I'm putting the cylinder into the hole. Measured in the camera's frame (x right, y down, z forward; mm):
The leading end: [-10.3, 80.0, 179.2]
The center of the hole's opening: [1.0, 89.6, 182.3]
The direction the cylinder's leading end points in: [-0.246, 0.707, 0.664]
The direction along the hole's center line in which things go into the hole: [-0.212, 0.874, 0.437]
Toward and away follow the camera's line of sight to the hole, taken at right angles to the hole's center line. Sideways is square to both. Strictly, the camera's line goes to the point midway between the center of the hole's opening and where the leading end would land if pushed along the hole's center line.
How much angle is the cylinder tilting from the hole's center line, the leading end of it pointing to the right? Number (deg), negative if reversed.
-6.0
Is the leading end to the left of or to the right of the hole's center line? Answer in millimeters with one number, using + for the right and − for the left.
-13.2
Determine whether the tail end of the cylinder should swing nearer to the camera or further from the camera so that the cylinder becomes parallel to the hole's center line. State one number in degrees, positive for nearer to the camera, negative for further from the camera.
-15.2
